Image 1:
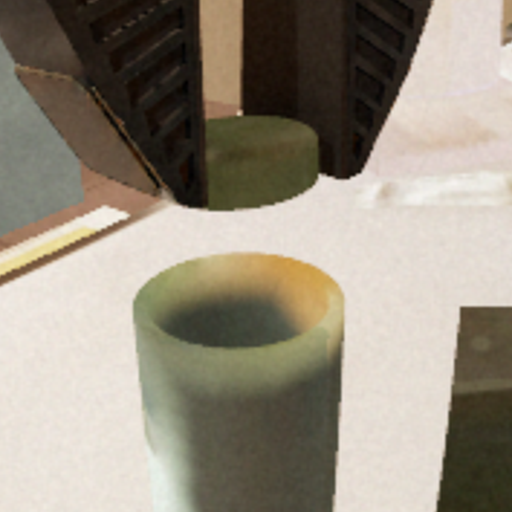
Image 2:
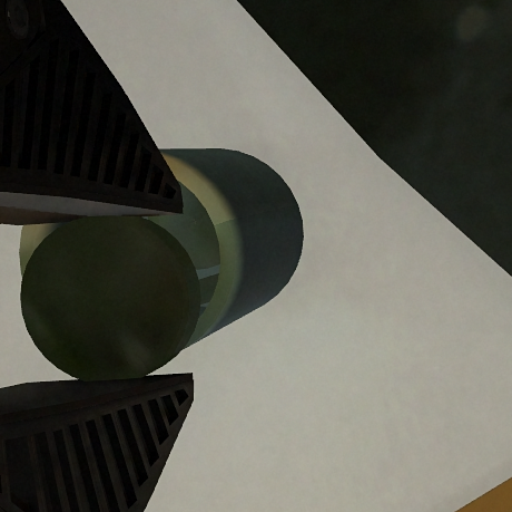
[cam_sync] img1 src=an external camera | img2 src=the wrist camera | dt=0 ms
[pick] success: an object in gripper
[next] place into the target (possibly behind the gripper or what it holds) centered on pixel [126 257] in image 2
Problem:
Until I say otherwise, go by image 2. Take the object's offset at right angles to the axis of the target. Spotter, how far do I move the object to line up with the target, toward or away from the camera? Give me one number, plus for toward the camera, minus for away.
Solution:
-6 mm
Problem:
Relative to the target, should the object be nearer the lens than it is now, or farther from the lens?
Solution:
Farther
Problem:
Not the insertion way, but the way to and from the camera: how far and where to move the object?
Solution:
6 mm farther from the camera
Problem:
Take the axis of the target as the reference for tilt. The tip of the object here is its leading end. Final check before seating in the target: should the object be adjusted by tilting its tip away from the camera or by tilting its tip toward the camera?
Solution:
It should be adjusted by tilting its tip 2° away from the camera.
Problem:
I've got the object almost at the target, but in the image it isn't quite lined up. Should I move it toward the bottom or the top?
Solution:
top
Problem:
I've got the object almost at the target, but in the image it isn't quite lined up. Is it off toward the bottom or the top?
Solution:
bottom
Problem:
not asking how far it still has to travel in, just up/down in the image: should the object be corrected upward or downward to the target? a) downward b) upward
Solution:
b
